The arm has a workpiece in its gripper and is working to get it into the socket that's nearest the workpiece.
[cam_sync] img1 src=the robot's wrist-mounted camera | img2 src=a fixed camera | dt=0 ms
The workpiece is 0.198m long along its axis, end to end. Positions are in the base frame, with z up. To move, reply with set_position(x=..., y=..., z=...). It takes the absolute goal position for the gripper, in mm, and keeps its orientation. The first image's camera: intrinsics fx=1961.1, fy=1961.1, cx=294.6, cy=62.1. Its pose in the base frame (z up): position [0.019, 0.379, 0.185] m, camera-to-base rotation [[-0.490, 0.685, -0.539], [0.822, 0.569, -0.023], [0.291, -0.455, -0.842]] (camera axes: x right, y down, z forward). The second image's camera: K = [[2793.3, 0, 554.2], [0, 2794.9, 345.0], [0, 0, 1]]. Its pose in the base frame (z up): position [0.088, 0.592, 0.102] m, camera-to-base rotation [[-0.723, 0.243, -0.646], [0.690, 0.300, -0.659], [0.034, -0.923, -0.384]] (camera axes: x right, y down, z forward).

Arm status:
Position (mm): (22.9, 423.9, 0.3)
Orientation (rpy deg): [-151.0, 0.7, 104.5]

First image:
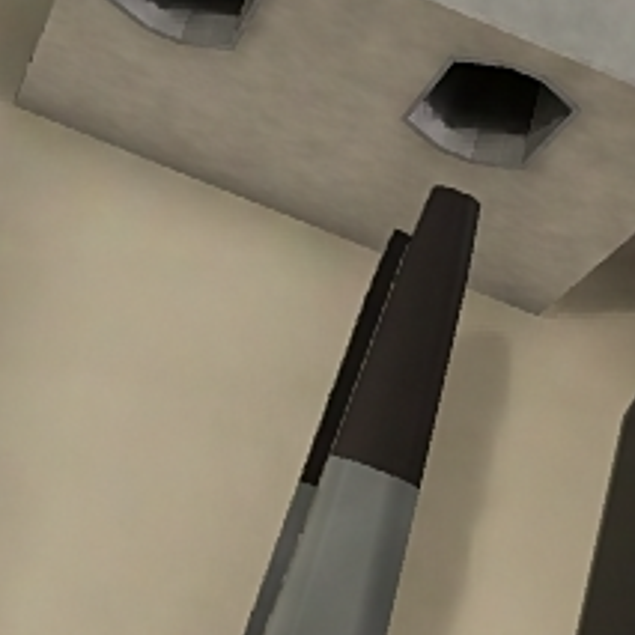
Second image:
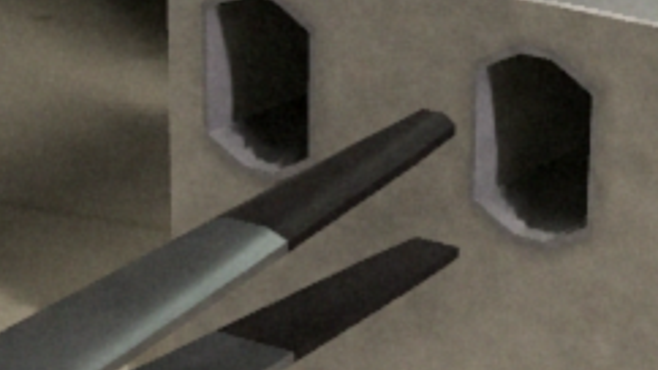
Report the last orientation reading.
[-151.0, 0.7, 104.5]
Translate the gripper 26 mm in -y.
set_position(x=22.9, y=397.9, z=0.3)
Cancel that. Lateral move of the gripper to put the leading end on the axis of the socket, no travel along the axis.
set_position(x=22.2, y=426.4, z=1.1)
